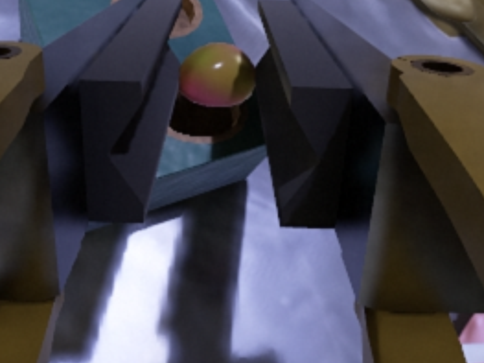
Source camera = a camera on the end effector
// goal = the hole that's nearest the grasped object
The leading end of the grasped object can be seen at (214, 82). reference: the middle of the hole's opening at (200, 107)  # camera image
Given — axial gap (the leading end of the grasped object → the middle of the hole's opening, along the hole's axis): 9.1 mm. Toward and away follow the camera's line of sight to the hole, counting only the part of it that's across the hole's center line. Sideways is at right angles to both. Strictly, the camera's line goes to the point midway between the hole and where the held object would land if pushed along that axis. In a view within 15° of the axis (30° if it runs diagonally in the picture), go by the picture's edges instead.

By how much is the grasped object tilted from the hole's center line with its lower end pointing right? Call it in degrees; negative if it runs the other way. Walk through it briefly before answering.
Lower end at (214, 82)
10 mm back along its center line: (225, 60)
If it were straight, that would be at (226, 60)
The difference has a component of 0.5 px left
At about 4.25 px/mm, that's 0.5 / 4.25 = 0.1 mm
Its rear end leans asin(0.1 / 10) = 1° that way, so its lower end points right
Answer: 1
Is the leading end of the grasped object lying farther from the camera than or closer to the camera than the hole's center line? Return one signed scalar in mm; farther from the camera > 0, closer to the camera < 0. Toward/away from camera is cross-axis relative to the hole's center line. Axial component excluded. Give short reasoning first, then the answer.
Lower end at (214, 82), hole at (200, 107)
Gap along the axis ≈ 9.1 mm
Pushed straight in, it lands at (204, 99)
Its miss has a component of 9.0 px farther from the camera
Scale that way ≈ 3.2 px/mm
Offset = 9.0 / 3.2 = 2.8 mm
Answer: 2.8
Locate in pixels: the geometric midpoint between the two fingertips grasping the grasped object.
(218, 39)
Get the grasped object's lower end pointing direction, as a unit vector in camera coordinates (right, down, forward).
[-0.28, 0.46, 0.84]
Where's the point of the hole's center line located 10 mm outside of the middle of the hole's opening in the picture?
(211, 88)
